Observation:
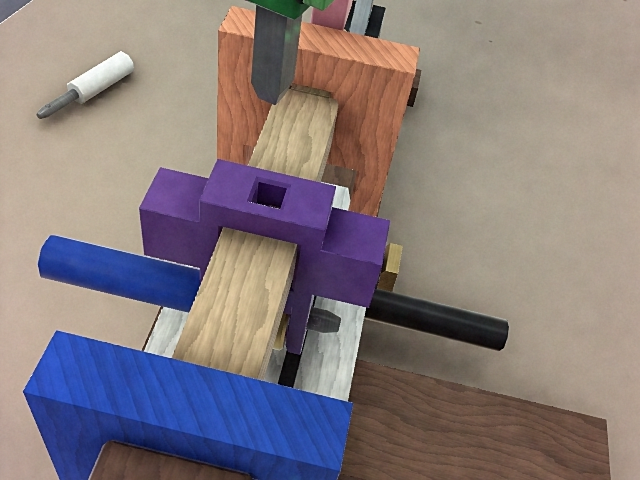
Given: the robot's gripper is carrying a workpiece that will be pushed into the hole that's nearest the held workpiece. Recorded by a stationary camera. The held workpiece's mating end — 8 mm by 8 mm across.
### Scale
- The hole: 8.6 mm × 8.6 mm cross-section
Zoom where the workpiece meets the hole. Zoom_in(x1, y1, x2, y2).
zoom_in(100, 0, 430, 330)
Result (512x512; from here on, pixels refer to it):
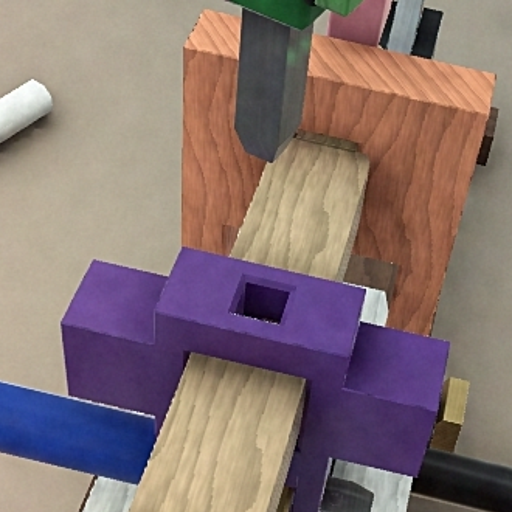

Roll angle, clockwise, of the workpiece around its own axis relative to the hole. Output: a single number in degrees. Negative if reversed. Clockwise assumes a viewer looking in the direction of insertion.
+16

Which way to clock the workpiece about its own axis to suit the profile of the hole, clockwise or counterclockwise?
Counterclockwise

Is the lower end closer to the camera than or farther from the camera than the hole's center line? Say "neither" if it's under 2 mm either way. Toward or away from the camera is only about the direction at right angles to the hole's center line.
neither

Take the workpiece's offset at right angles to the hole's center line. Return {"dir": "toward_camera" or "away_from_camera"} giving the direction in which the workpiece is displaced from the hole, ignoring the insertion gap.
{"dir": "away_from_camera"}
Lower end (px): (265, 150)
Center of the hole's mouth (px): (262, 299)
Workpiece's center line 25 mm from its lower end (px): (278, 12)
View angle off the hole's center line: 44°
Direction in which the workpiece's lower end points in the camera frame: [-0.13, 0.64, 0.76]
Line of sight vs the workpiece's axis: 51°
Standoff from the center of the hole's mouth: 33 mm
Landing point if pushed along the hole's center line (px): (253, 294)
